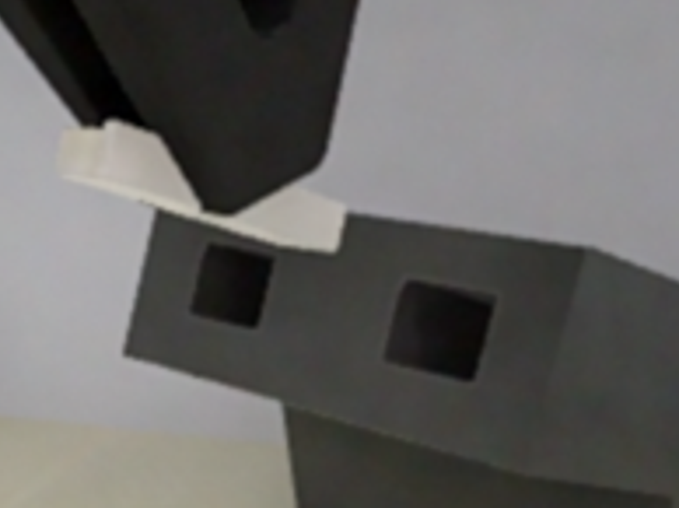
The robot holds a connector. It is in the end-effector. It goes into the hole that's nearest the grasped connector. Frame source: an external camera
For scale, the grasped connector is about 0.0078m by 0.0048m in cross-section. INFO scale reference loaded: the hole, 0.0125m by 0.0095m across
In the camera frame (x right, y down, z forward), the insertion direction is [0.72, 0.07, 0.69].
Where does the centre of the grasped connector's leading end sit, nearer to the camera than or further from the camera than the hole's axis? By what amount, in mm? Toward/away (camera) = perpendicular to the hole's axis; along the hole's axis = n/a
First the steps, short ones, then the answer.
Leading end at x=313, y=225, hole at x=437, y=329
Gap along the axis ≈ 16.4 mm
Pushed straight in, it lands at x=408, y=256
Its miss has a component of 50.8 px further from the camera
Scale that way ≈ 7.46 px/mm
Offset = 50.8 / 7.46 = 6.8 mm
So: 6.8 mm further
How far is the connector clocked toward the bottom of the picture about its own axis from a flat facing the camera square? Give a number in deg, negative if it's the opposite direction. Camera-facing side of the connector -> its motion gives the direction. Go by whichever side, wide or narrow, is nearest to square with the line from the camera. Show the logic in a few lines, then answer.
Across its leading end, its midline runs from x=307, y=249 to x=318, y=202
Square to the camera, that would run from x=305, y=248 to x=321, y=202
So it's rolled about 8° toward the top of the picture
So: -8
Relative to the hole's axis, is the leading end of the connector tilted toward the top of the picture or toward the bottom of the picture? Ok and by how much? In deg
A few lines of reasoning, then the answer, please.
Leading end at x=313, y=225
30 mm back along its center line: x=92, y=151
If it were straight, that would be at x=91, y=154
The difference has a component of 3.1 px toward the top of the picture
At about 11.94 px/mm, that's 3.1 / 11.94 = 0.3 mm
Its tail end leans asin(0.3 / 30) = 1° that way, so its leading end points toward the bottom of the picture
So: 1° down
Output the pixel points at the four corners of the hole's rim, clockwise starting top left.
x=402, y=277, x=498, y=294, x=474, y=384, x=381, y=361
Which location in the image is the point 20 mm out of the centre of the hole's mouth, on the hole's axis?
x=319, y=298
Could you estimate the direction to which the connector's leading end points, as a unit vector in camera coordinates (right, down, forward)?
[0.72, 0.08, 0.69]
